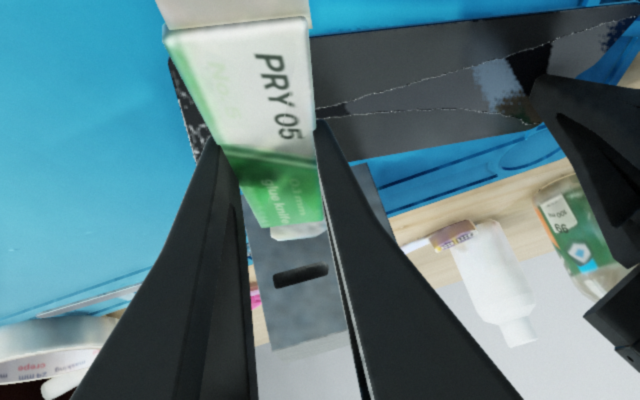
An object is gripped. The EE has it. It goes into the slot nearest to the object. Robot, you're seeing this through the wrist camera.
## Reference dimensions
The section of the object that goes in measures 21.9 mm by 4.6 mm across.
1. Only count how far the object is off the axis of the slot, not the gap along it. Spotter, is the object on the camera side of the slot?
No
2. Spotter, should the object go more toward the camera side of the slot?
Yes
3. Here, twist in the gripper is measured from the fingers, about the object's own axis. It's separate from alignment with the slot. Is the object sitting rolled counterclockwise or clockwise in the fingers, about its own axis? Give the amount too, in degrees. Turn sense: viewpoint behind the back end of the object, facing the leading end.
0°
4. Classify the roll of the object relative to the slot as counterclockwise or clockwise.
Clockwise
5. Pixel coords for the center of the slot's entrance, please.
(301, 274)
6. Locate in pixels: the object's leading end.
(298, 238)
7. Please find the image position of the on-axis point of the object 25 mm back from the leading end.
(291, 211)
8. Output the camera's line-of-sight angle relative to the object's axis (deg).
21
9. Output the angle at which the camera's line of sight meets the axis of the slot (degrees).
16
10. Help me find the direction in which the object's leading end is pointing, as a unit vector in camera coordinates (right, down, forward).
[0.04, 0.43, 0.90]
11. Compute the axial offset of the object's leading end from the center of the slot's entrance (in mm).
23.6
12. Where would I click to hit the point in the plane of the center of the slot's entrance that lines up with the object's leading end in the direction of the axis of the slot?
(303, 258)
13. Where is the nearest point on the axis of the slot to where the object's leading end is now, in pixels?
(296, 256)
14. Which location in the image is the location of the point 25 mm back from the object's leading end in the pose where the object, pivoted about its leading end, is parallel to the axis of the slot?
(292, 211)
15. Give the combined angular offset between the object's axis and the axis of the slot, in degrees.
0
